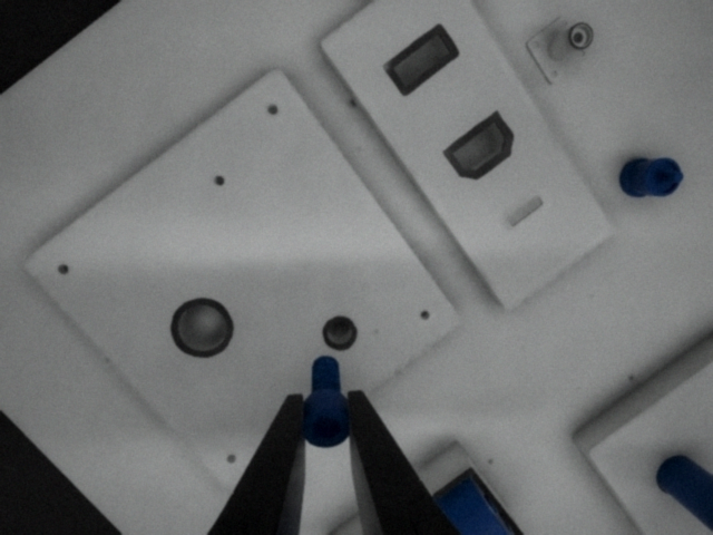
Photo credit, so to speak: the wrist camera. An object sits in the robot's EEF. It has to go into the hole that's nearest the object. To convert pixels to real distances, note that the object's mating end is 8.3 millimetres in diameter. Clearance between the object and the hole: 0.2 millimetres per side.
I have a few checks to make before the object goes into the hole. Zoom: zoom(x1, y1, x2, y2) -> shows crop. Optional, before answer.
zoom(240, 300, 380, 440)
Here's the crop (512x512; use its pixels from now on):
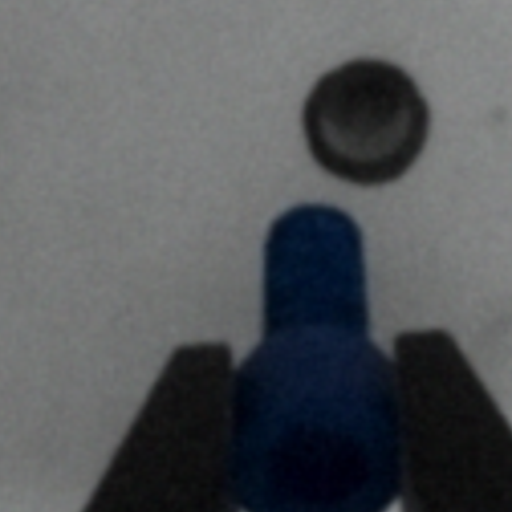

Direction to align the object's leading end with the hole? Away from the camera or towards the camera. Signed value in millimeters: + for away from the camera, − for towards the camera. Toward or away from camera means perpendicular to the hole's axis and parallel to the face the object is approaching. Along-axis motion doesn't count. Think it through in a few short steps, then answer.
Leading end at [313, 241], hole at [366, 122]
Gap along the axis ≈ 28.2 mm
Pushed straight in, it lands at [308, 142]
Its miss has a component of 12.8 px away from the camera
Scale that way ≈ 9.62 px/mm
Offset = 12.8 / 9.62 = 1.3 mm
Answer: -1.3

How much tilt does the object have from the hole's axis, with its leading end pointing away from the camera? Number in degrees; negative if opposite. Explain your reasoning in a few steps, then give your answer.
Leading end at [313, 241]
20 mm back along its center line: [317, 390]
If it were straight, that would be at [318, 336]
The difference has a component of 55.6 px away from the camera
At about 12.76 px/mm, that's 55.6 / 12.76 = 4.4 mm
Its tail end leans asin(4.4 / 20) = 13° that way, so its leading end points towards the camera
Answer: -13

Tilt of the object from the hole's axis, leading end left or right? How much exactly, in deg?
right, 1°

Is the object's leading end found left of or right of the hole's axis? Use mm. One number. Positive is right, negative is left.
-6.0
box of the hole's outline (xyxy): [322, 80, 409, 165]
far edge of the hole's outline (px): [370, 165]
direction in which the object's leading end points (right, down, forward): [-0.08, -0.37, 0.93]
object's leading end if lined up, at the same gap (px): [381, 218]
